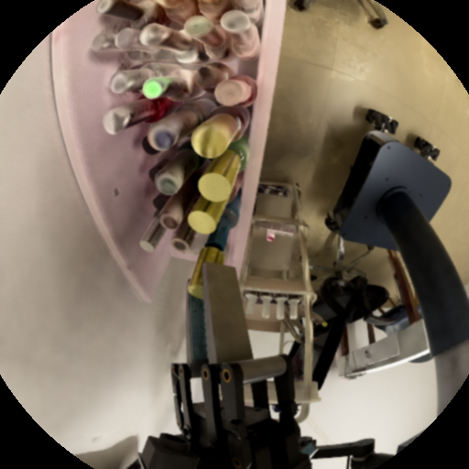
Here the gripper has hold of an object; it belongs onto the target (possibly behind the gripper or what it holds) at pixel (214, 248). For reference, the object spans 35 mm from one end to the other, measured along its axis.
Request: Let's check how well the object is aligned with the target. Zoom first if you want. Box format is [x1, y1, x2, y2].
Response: [170, 230, 270, 330]
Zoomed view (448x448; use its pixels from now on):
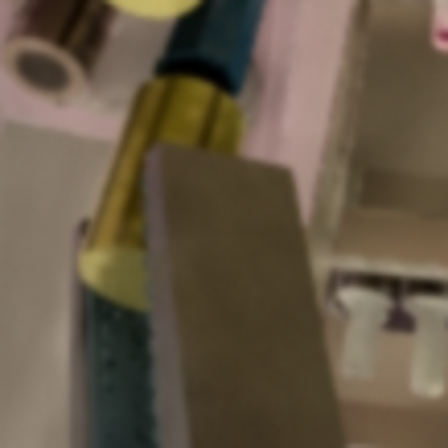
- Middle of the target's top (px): [196, 82]
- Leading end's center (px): [188, 115]
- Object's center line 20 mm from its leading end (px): [162, 205]
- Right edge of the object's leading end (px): [244, 132]
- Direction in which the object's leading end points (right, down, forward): [0.13, -0.66, 0.73]
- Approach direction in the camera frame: [0.16, -0.70, 0.70]
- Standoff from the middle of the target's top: 3.7 mm
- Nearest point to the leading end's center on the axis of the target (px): [191, 97]
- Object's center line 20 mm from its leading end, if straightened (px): [159, 208]
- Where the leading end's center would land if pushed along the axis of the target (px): [192, 99]
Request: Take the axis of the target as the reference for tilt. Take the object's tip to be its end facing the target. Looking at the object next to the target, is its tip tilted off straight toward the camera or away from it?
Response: Its tip is tilted off away from the camera.
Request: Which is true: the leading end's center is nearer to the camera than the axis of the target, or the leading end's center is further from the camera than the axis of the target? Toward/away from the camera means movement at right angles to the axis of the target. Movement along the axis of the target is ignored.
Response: Further
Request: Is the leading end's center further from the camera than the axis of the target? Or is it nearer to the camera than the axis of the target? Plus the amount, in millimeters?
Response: Further, 5.3 mm
